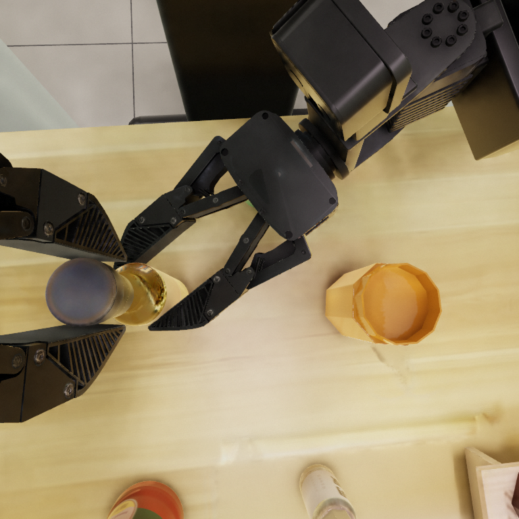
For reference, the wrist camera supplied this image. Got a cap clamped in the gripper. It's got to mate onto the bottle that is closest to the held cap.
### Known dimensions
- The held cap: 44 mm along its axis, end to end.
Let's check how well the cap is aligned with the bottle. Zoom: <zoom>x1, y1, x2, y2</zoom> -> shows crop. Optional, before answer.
<zoom>70, 240, 180, 350</zoom>
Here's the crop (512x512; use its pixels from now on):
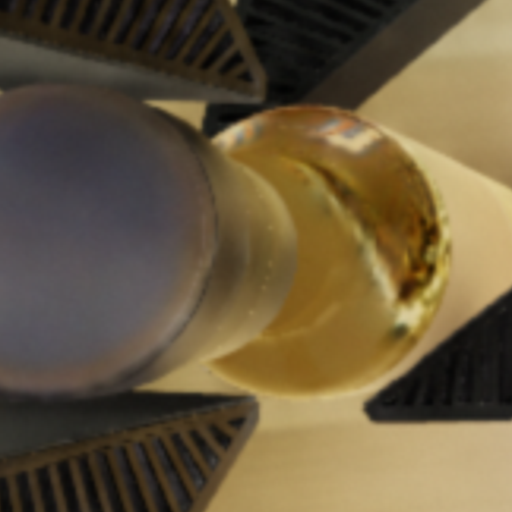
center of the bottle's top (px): (241, 242)
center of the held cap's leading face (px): (192, 257)
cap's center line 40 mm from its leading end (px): (68, 246)
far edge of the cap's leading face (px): (85, 243)
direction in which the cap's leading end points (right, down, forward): [-0.08, 0.13, 0.99]
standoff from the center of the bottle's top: 12.5 mm
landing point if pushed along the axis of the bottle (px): (224, 261)
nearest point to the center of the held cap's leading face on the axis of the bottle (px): (210, 238)
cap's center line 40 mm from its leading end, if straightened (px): (59, 242)

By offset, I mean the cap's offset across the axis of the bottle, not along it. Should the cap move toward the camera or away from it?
toward

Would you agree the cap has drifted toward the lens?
No

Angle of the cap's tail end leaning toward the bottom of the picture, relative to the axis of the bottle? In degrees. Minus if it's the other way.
0

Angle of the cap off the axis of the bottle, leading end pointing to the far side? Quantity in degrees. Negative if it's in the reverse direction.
1
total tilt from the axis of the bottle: 1°
